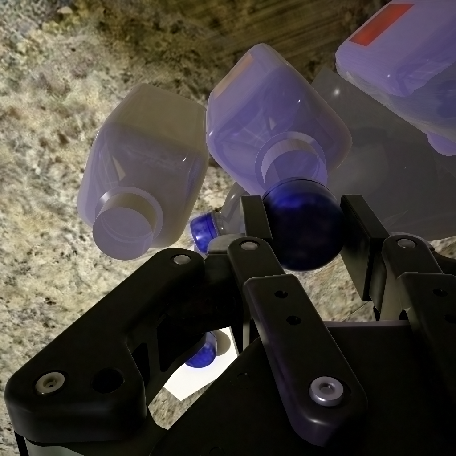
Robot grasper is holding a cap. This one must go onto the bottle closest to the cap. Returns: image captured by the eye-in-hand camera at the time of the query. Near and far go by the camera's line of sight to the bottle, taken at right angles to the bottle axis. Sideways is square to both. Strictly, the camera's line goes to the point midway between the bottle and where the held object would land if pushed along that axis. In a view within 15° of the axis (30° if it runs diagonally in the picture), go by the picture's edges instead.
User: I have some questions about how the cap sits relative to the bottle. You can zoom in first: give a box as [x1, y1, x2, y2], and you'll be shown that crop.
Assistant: [220, 110, 390, 280]
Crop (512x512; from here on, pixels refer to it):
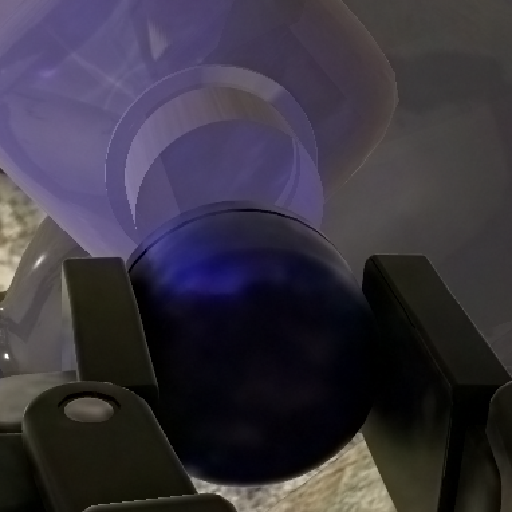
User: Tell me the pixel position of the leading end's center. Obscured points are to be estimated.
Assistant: (230, 316)
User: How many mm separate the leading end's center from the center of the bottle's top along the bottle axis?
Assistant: 22 mm
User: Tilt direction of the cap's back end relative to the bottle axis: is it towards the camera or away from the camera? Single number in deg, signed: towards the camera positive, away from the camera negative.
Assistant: +1
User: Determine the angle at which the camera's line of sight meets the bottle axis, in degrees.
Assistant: 23 degrees
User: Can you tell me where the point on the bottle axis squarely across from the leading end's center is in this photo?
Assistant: (258, 274)
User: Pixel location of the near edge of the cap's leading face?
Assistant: (185, 210)
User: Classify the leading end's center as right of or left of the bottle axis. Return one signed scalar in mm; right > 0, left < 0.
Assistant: -5
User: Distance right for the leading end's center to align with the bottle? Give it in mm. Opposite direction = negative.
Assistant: +5
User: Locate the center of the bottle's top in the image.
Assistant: (229, 211)
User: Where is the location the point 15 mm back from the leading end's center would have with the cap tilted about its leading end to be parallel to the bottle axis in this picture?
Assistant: (252, 370)
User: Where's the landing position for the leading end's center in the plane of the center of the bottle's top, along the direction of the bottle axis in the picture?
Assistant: (204, 248)
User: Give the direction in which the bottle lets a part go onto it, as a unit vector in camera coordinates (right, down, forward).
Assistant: [-0.03, -0.45, 0.89]
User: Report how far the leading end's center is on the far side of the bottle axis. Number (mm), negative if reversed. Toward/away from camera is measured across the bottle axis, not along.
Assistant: +4
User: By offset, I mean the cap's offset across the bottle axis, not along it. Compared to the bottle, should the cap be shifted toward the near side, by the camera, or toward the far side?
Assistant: Toward the near side, 4 mm.
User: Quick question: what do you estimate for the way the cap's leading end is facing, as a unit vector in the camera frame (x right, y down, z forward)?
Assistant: [-0.02, -0.43, 0.90]
